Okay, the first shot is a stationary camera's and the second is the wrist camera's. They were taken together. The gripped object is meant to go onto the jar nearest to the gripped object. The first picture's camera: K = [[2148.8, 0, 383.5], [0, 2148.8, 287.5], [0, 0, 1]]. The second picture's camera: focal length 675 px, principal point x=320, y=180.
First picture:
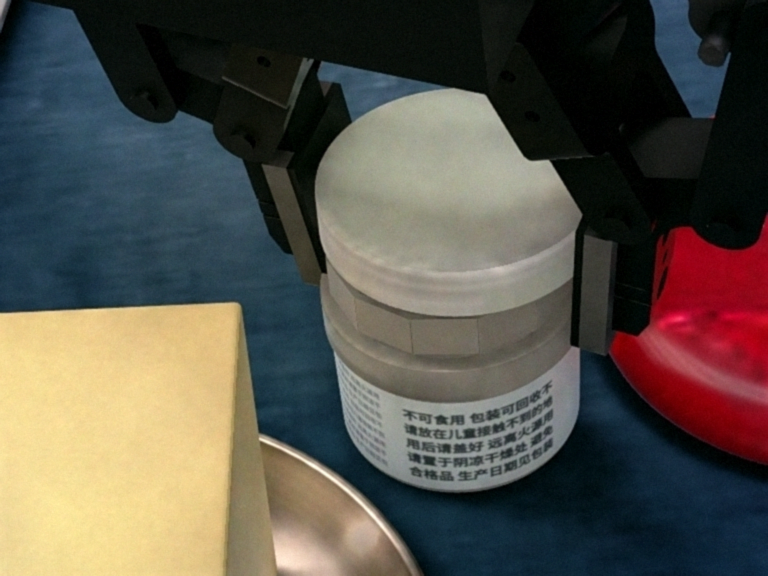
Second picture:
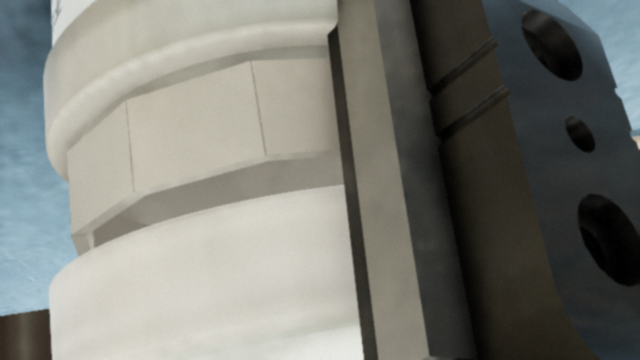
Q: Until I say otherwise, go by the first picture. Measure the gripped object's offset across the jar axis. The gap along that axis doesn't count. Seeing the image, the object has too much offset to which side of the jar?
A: The right

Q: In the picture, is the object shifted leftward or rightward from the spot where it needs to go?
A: It's shifted rightward.

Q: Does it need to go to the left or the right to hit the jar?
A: left

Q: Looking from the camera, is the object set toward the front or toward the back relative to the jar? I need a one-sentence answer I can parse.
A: It is set toward the back.

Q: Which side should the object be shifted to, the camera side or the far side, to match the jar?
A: The camera side, 1 mm.

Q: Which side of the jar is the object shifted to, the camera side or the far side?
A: The far side, 1 mm.
